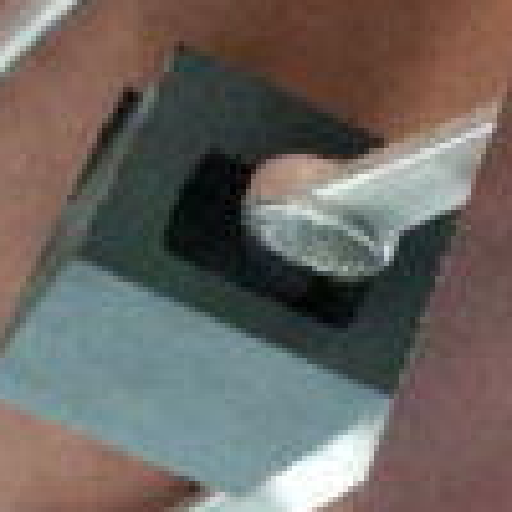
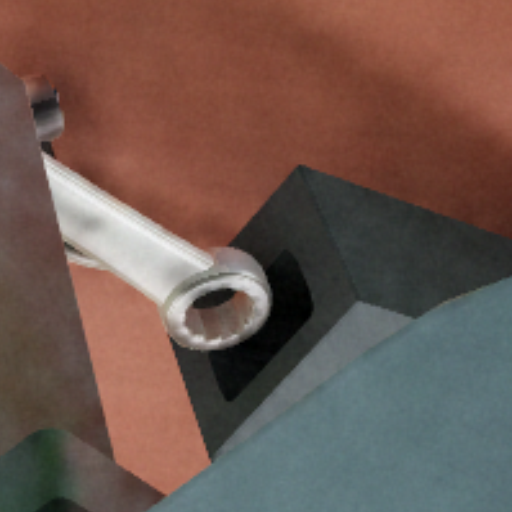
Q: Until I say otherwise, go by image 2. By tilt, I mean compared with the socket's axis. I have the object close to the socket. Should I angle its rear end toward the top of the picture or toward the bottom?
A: Bottom
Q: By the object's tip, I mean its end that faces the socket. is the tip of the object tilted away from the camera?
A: yes
